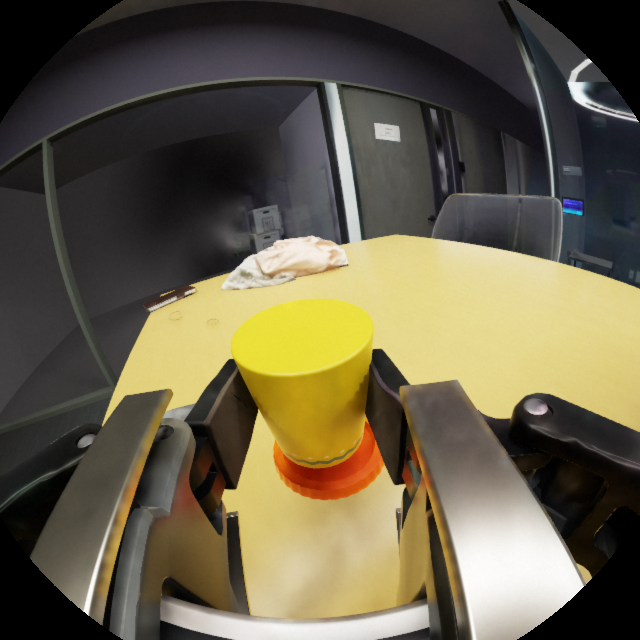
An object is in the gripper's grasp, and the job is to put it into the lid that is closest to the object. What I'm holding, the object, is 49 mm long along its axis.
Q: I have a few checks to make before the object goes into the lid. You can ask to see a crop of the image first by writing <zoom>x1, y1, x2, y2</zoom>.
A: <zoom>190, 300, 440, 550</zoom>
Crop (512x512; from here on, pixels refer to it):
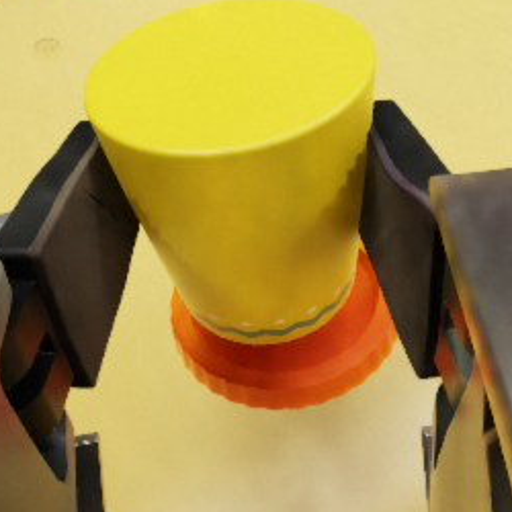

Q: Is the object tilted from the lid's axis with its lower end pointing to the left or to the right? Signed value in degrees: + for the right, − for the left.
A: -1

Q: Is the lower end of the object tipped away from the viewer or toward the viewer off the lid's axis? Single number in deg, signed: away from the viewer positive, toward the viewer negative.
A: 4
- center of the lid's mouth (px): [282, 290]
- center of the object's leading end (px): [266, 270]
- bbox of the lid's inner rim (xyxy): [191, 225, 376, 370]
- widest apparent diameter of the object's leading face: 176 px
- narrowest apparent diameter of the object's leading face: 135 px
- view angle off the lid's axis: 39°
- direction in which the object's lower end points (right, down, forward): [0.12, 0.88, 0.47]
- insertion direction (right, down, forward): [0.15, 0.90, 0.41]
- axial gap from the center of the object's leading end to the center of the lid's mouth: 7.8 mm
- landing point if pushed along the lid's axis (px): [272, 294]
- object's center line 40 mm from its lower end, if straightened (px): [228, 100]
